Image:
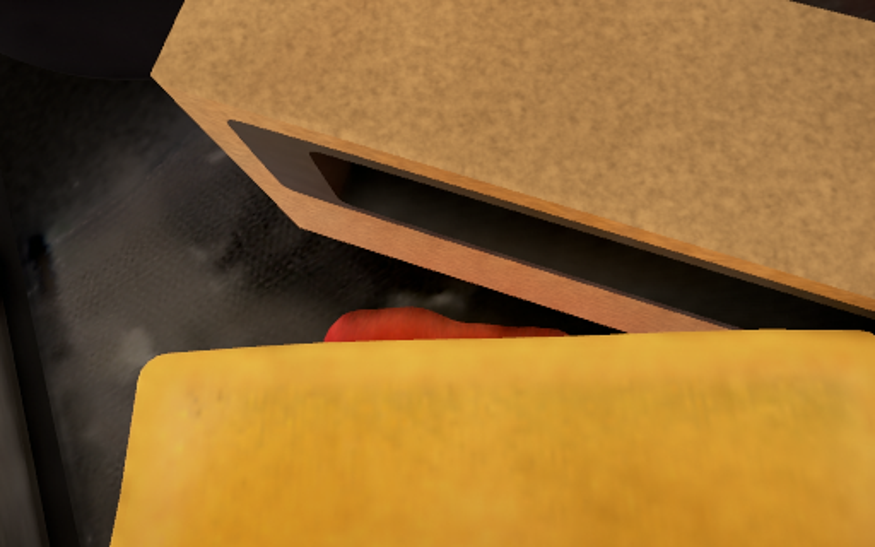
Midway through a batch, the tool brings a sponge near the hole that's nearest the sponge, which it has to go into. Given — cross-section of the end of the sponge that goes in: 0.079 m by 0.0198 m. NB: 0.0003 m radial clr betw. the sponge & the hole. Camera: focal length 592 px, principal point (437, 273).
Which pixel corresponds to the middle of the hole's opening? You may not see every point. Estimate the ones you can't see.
(623, 270)
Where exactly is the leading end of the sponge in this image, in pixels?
(494, 356)
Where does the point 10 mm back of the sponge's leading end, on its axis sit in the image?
(498, 443)
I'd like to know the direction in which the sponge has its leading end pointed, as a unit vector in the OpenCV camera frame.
[0.00, -0.92, 0.40]
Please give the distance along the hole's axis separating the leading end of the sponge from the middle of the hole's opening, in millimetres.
15.2 mm
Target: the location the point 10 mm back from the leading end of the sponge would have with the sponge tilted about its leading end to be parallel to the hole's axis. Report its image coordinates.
(468, 439)
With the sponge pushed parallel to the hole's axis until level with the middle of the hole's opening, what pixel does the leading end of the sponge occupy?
(531, 240)
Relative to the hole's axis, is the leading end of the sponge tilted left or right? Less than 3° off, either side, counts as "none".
Left
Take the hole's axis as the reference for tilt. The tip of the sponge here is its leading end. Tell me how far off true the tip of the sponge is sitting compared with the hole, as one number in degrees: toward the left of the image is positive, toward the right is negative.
20°
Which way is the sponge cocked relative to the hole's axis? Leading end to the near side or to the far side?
Far side
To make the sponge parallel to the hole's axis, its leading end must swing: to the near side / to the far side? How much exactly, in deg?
Near side, 11°
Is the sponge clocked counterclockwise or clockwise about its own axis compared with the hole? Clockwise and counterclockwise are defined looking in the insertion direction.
Counterclockwise
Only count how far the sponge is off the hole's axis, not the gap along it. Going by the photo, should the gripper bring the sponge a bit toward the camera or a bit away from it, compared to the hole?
A bit away from the camera, 2.3 mm.
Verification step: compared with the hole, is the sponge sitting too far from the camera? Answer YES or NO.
NO
